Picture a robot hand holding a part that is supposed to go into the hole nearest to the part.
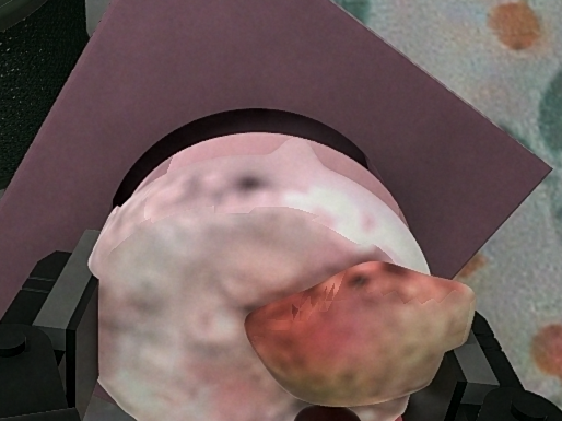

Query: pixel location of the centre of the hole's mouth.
[251, 252]

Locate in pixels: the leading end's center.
[263, 262]

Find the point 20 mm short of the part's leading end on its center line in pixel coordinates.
[255, 325]

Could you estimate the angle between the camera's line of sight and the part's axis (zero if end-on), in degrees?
37

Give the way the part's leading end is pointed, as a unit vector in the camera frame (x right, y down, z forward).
[0.10, -0.61, 0.79]

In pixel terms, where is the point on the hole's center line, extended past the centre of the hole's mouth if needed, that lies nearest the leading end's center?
[258, 288]

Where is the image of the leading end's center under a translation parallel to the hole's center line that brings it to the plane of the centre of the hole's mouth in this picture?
[256, 228]

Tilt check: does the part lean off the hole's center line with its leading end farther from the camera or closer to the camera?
Closer

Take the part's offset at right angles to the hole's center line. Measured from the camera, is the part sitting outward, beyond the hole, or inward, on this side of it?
Inward

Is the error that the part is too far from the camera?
No

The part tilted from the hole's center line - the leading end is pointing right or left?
Right

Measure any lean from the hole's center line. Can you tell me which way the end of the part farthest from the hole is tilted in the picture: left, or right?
Left

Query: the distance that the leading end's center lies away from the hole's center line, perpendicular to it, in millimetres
6.2
